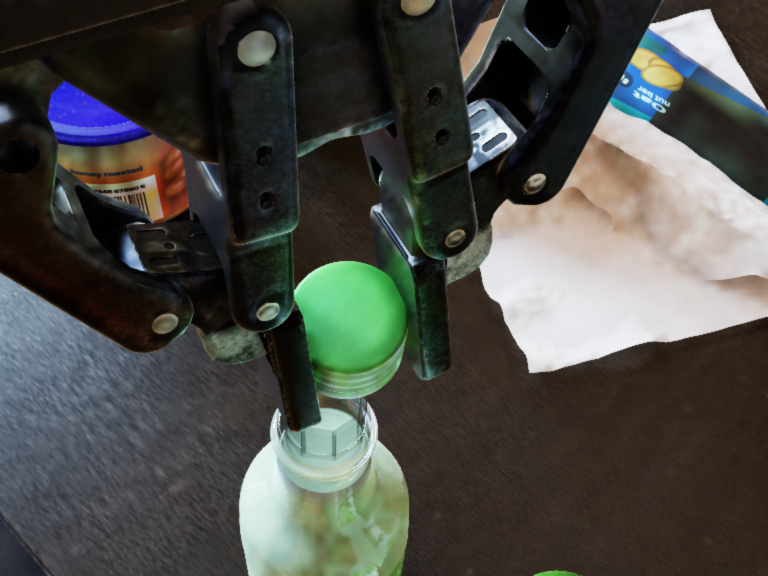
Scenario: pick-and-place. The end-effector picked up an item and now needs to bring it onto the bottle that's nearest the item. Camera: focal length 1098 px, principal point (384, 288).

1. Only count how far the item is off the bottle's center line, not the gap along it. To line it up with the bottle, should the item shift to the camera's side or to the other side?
the camera's side

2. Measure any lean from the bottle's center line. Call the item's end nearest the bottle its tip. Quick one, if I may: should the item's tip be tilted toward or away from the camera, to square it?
Toward

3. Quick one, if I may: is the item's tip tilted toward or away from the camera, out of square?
Away

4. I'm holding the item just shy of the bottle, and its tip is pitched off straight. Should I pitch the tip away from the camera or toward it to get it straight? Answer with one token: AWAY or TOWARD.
TOWARD

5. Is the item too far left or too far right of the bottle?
right
